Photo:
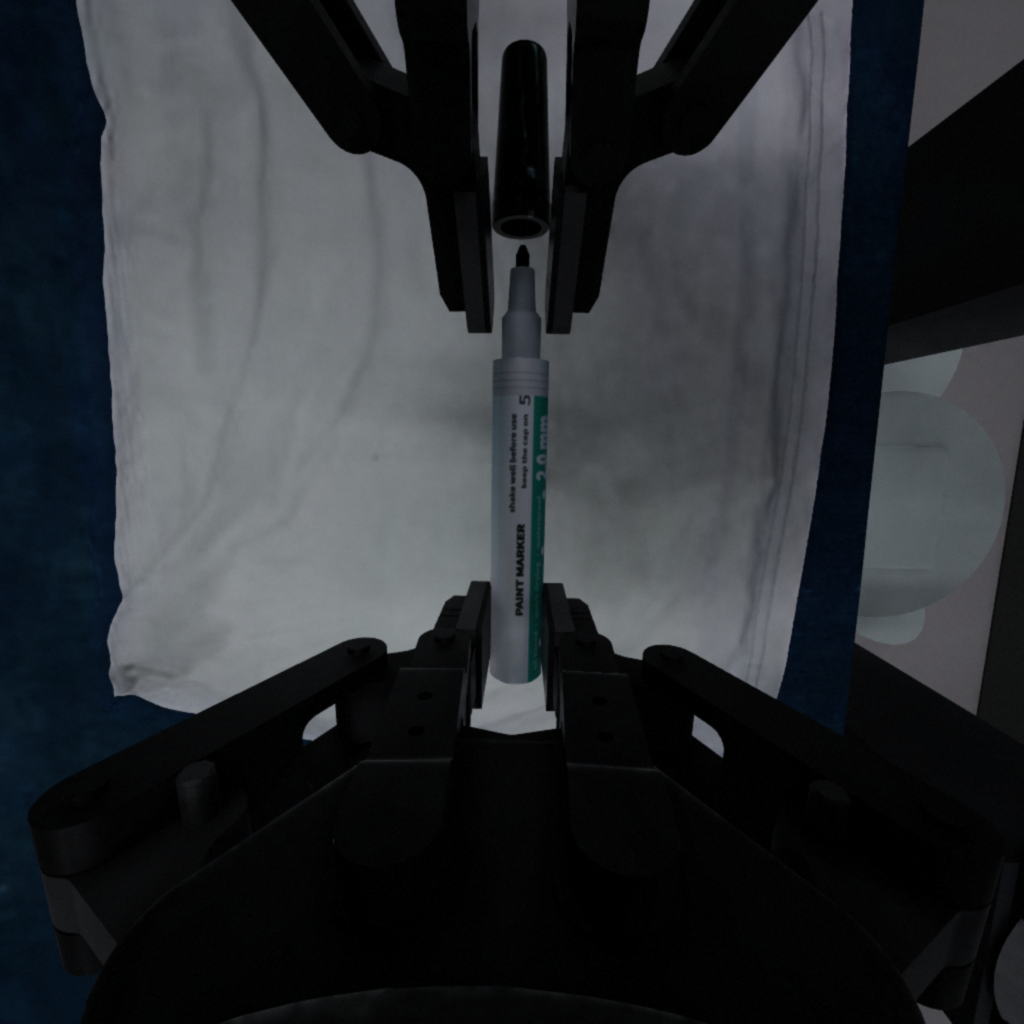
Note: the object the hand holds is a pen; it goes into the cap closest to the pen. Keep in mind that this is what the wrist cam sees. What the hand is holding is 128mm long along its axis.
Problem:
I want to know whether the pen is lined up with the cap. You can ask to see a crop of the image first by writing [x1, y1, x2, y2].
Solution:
[470, 160, 630, 320]
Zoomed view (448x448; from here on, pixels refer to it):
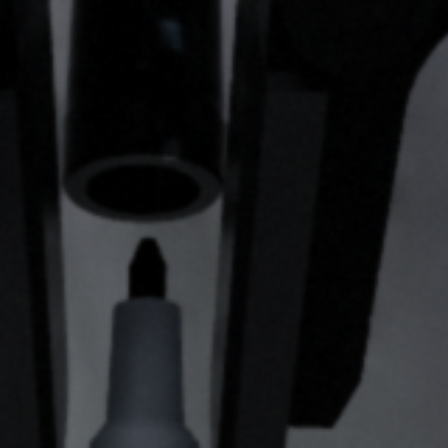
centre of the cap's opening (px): (142, 190)
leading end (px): (148, 239)
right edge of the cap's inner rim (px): (200, 191)
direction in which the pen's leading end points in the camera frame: [0.02, -0.99, -0.15]
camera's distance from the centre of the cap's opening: 15.8 cm
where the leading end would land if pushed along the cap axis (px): (149, 182)
